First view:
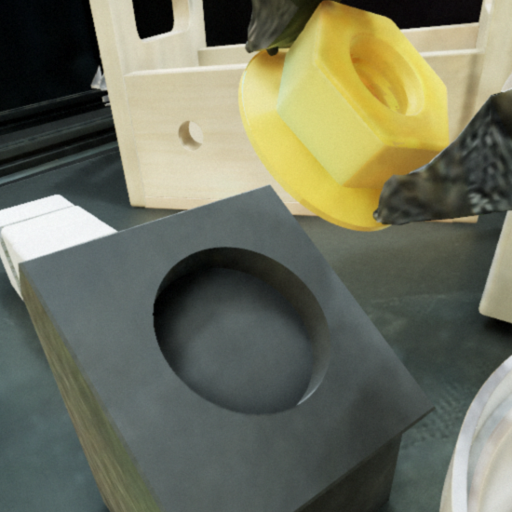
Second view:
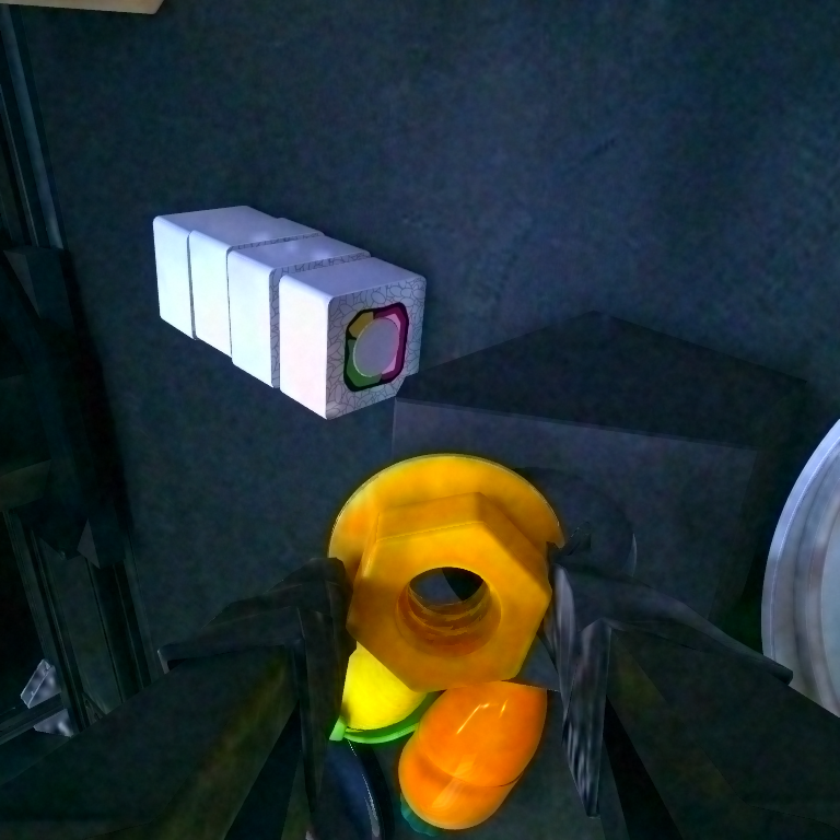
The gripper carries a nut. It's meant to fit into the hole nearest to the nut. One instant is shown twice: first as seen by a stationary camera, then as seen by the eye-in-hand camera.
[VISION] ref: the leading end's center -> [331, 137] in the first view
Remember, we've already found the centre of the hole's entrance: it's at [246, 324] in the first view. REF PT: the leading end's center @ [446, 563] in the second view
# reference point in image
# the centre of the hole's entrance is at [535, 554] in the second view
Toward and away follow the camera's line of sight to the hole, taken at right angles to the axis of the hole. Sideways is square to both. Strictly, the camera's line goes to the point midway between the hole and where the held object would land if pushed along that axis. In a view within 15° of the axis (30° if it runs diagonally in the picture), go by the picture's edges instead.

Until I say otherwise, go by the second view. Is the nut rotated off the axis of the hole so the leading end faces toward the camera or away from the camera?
Away
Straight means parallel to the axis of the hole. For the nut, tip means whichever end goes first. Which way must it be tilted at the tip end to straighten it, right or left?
right
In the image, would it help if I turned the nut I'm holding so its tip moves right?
Yes
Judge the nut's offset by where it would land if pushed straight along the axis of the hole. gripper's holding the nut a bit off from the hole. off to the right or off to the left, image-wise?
to the left
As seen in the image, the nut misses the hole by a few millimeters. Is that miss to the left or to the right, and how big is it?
To the left, 14.0 mm
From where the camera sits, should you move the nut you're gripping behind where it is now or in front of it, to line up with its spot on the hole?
Behind
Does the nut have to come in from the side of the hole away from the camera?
No
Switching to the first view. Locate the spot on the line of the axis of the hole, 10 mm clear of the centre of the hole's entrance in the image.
[266, 297]
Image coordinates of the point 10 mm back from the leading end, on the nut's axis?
[375, 88]
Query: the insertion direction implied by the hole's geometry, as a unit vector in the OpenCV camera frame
[-0.29, 0.40, 0.87]
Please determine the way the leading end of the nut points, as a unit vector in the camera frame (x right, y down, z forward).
[-0.44, 0.31, 0.84]
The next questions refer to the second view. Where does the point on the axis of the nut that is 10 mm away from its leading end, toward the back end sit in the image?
[447, 602]
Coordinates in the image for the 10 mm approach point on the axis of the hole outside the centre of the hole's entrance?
[533, 587]
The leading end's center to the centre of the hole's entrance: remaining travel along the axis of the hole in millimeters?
28.4 mm
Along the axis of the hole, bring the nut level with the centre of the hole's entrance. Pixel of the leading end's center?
[468, 471]
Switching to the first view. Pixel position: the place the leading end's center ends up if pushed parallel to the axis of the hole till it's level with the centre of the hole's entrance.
[264, 245]
